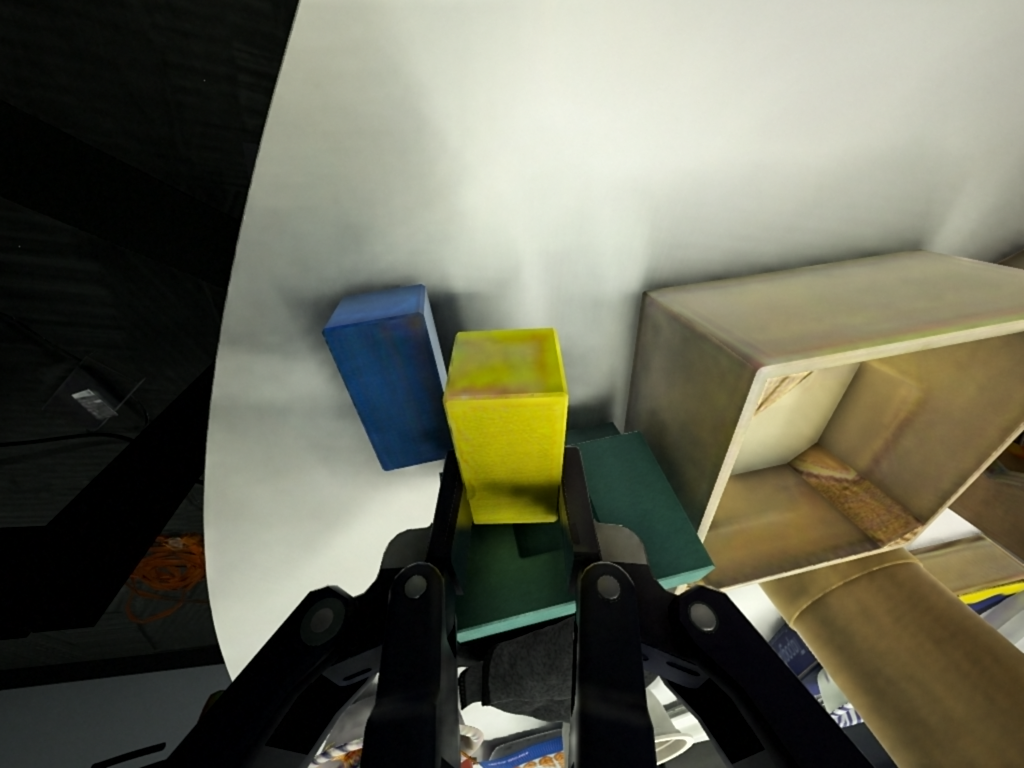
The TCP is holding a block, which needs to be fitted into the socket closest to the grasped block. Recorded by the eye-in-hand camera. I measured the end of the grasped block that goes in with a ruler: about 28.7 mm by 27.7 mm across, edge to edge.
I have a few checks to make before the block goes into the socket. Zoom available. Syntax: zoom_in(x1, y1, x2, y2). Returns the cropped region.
zoom_in(350, 320, 640, 610)
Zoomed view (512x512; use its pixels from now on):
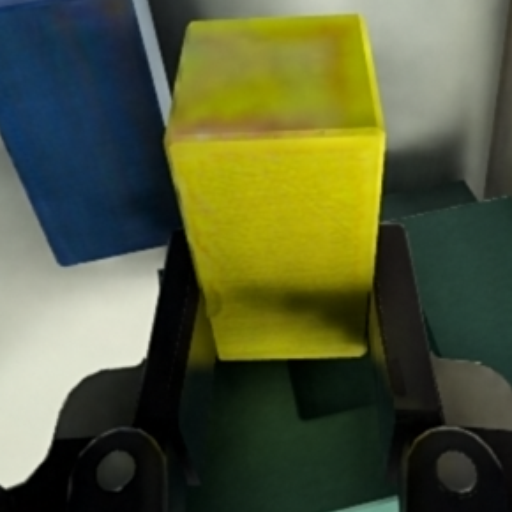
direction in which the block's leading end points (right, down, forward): [0.05, 0.74, 0.67]
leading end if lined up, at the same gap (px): [356, 318]
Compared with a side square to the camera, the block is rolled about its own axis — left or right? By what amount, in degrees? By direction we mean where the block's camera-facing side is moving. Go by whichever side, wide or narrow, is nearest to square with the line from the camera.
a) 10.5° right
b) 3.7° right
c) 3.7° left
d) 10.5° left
c
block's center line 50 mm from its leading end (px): [275, 117]
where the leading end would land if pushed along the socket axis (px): [291, 308]
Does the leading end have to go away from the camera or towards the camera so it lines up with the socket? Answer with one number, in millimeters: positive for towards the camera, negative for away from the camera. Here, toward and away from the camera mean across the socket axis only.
4.9
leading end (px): [290, 295]
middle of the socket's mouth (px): [355, 330]
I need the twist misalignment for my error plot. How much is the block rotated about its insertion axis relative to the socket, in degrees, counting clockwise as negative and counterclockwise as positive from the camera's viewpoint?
-11.3°
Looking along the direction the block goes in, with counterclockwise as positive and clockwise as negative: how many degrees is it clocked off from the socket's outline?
-11.3°
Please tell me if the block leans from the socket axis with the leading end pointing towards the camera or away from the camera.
towards
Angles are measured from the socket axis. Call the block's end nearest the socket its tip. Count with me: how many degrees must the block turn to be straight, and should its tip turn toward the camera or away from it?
5.6 degrees, away from the camera.
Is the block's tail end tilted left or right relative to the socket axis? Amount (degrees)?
0.0°
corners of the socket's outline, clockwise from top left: [270, 282], [402, 253], [452, 385], [299, 422]
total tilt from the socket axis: 5.6°
